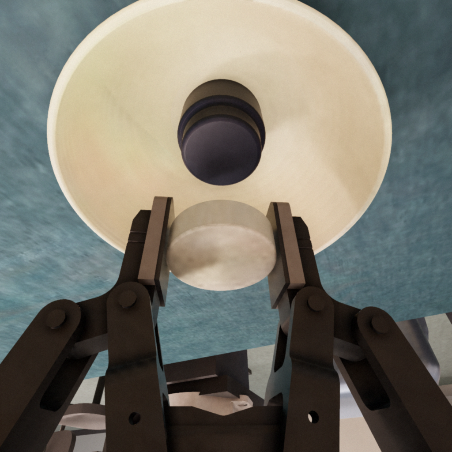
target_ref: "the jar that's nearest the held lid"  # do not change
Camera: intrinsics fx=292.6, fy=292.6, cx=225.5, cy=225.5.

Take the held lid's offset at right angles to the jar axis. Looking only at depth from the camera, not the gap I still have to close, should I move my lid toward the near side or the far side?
Toward the near side.
